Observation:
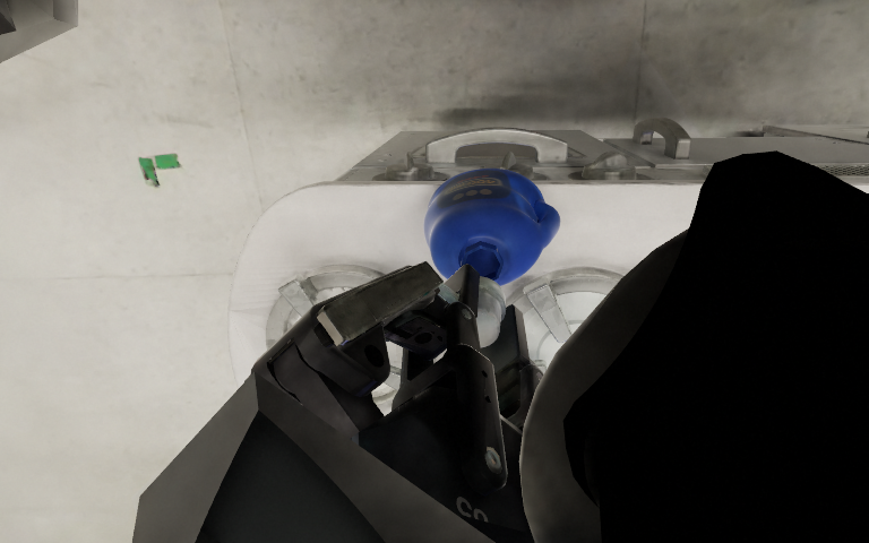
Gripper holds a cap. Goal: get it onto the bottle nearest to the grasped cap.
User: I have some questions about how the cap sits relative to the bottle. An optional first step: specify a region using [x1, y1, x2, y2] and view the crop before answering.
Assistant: [370, 220, 530, 380]
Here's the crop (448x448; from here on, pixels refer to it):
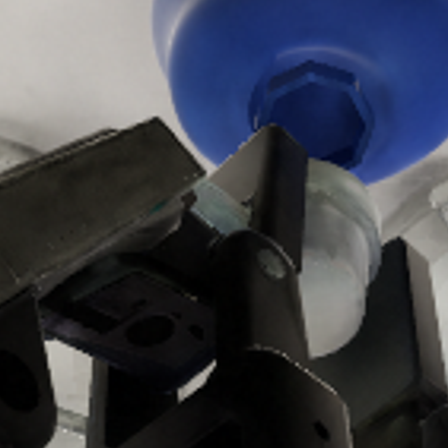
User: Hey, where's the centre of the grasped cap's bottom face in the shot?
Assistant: [302, 221]
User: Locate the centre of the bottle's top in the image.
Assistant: [314, 129]
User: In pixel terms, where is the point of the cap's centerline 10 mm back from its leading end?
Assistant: [301, 257]
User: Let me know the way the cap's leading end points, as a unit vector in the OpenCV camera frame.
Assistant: [0.10, -0.50, 0.86]
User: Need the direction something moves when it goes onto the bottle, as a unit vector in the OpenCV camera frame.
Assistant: [0.08, -0.38, 0.92]
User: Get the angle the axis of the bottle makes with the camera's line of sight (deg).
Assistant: 22°
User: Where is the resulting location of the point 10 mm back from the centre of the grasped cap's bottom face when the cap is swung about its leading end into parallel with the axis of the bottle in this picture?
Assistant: [303, 250]
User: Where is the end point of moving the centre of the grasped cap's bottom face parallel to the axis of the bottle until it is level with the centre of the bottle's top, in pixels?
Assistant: [302, 194]
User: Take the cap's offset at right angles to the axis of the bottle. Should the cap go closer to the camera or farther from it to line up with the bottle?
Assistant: Closer
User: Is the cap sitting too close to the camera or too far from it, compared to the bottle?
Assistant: Too far
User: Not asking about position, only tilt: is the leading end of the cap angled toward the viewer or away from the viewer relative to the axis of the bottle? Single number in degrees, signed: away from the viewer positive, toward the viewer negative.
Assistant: -7
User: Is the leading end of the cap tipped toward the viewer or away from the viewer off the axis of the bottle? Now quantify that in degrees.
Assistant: toward, 7°
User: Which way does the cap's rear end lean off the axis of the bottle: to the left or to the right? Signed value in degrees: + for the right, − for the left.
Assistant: -1
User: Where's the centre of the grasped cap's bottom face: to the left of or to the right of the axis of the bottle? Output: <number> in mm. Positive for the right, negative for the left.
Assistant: -2.1
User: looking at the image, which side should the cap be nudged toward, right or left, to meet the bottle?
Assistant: right
